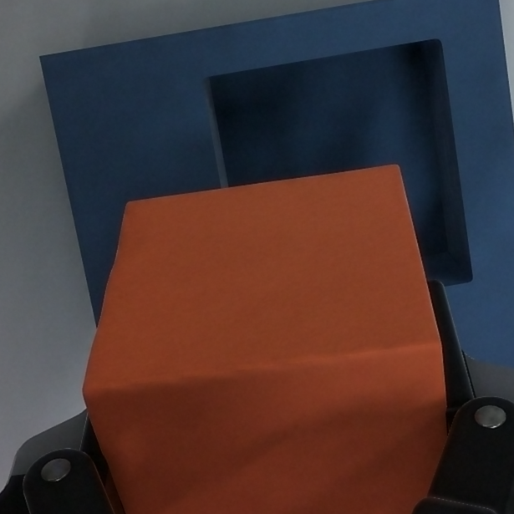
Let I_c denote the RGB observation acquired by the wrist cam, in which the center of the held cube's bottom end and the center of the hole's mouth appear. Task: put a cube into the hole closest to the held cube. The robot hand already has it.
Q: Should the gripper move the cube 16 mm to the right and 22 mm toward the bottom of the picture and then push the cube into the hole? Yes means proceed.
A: No. That move goes the wrong way. Tilt the cube's back end 21° toward the top of the picture, pivoting on its leading end. Move the cube 16 mm to the right and 22 mm toward the top of the picture. Then slide it straight in.
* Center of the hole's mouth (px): (340, 182)
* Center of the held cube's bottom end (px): (282, 295)
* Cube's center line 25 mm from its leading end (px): (285, 367)
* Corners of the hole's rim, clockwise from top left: (201, 77), (441, 37), (473, 281), (245, 320)
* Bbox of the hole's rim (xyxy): [201, 37, 473, 320]
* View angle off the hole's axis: 10°
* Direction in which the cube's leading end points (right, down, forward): [-0.03, -0.53, 0.85]
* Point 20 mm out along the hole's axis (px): (348, 195)
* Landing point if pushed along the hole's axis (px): (279, 267)
